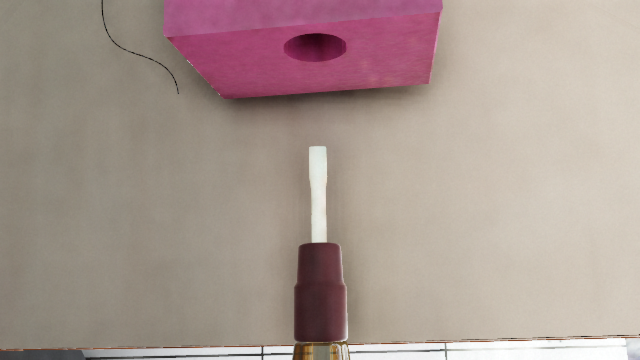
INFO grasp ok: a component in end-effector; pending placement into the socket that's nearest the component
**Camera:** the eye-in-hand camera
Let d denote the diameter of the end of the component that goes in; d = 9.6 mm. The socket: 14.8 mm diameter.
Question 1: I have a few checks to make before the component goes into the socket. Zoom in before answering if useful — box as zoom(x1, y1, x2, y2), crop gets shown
zoom(180, 0, 520, 340)
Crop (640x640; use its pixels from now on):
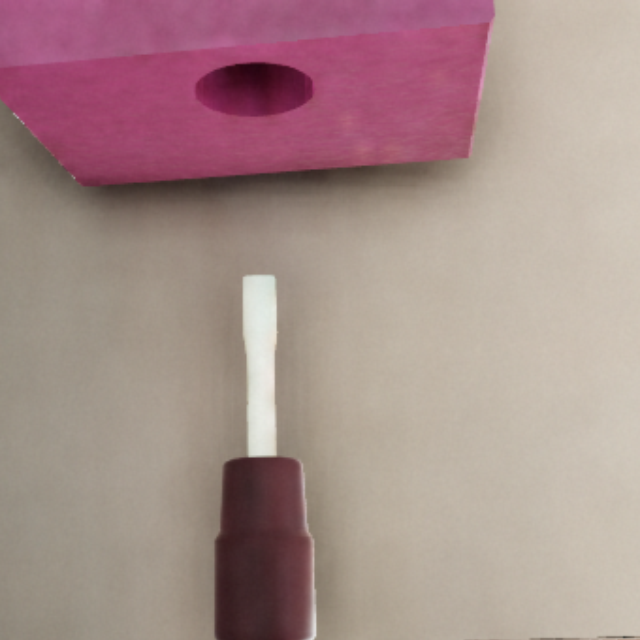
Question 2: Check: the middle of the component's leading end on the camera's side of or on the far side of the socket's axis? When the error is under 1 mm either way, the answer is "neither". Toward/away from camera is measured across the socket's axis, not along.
far side
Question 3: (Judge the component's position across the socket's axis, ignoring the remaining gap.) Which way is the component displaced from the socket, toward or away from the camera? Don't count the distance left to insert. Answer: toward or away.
away
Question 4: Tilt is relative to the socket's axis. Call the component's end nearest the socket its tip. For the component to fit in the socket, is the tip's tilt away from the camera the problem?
Yes
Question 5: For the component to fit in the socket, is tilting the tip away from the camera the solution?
No
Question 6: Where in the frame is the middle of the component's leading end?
[259, 276]
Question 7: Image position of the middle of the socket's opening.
[254, 91]
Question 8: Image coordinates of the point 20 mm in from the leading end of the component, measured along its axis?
[261, 442]
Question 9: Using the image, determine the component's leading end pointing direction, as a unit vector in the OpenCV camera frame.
[-0.02, -0.97, 0.23]
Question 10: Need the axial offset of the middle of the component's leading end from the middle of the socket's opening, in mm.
22.8
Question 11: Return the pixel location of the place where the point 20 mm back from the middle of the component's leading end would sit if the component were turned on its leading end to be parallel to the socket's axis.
[263, 443]
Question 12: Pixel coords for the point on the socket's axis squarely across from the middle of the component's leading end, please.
[259, 271]
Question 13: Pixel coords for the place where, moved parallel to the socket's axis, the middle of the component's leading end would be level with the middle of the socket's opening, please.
[254, 99]
